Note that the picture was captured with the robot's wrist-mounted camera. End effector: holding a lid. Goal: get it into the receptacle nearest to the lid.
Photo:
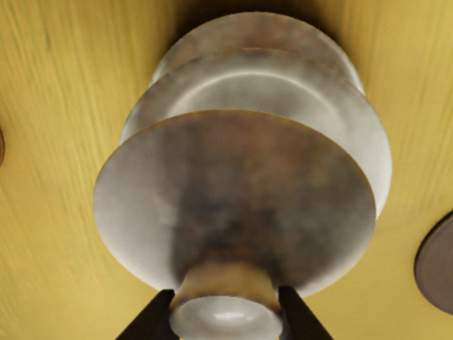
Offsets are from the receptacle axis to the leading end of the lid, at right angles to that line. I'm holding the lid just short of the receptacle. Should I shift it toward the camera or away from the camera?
I should shift it away from the camera.
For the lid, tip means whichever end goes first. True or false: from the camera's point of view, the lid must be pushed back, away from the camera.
True
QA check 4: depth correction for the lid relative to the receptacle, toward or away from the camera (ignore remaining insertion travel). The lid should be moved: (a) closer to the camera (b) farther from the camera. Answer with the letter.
b
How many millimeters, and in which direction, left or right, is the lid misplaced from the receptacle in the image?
5 mm, left
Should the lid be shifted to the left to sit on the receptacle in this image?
No
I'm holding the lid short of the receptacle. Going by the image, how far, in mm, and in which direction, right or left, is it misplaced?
5 mm, left
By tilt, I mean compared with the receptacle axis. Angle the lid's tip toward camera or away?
away
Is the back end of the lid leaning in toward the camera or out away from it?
away
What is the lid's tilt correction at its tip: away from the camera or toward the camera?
The tip needs 7.9° away from the camera.
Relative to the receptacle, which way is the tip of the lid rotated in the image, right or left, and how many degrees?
Left, 1.6 degrees
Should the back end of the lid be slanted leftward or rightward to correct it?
It should be slanted leftward.
